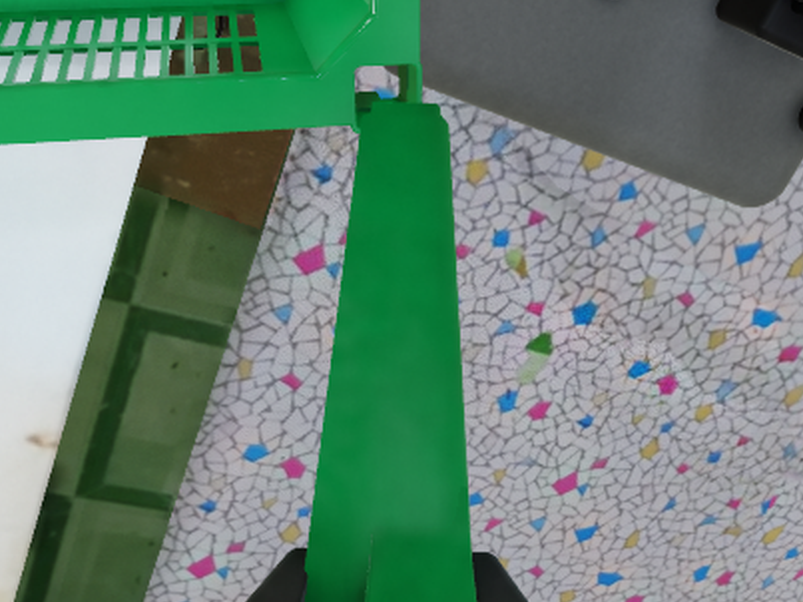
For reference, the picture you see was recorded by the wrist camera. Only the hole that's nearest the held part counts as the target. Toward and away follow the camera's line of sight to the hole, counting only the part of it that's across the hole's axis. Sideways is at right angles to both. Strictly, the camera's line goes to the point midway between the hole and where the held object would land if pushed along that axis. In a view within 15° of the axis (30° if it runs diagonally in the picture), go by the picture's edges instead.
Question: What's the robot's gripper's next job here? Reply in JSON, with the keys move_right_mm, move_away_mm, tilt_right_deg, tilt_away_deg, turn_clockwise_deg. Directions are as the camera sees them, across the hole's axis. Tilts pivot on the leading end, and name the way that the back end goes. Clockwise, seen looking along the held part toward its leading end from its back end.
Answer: {"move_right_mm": 0.2, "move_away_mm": -0.8, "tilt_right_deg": 13, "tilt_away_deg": 0, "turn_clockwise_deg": 0}
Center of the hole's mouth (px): (386, 97)
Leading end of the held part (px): (406, 133)
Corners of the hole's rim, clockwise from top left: (354, 66), (417, 63), (416, 125), (355, 129)
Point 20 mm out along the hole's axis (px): (399, 120)
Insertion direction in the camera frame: [-0.20, -0.50, 0.84]
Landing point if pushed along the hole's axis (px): (387, 100)
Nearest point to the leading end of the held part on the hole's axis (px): (405, 130)
